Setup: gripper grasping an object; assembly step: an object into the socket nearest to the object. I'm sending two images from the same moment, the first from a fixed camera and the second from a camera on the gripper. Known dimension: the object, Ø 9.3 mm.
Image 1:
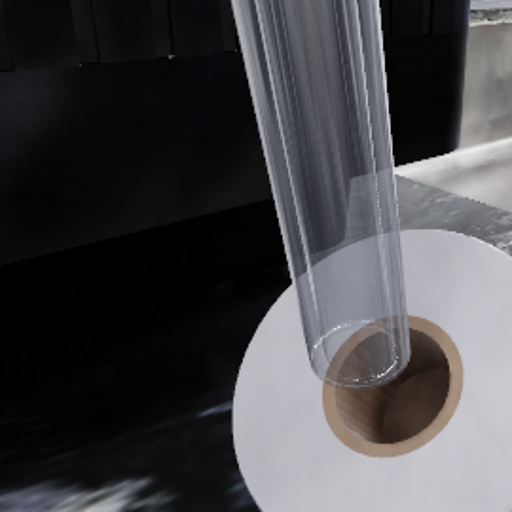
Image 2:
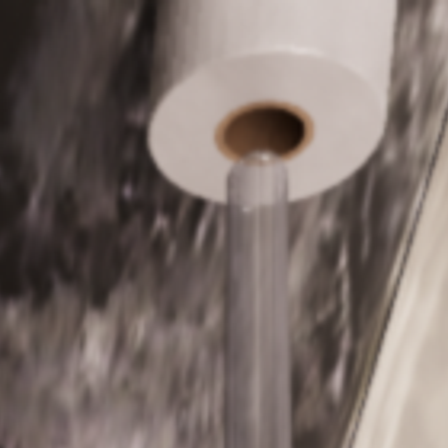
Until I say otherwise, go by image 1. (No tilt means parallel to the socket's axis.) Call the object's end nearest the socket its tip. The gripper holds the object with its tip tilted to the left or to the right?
The tip is tilted to the left.

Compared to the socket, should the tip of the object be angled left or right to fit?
Right.

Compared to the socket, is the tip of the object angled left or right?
Left.

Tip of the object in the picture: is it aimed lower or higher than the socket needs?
lower

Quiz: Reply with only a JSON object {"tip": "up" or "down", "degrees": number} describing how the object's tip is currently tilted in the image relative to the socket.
{"tip": "down", "degrees": 23}

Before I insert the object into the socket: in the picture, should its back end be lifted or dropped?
Dropped

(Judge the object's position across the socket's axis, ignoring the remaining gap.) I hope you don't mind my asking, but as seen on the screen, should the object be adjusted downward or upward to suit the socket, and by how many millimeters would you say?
Downward, 0.6 mm

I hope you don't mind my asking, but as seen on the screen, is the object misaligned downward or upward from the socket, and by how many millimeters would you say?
Upward, 0.6 mm

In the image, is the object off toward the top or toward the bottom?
Top
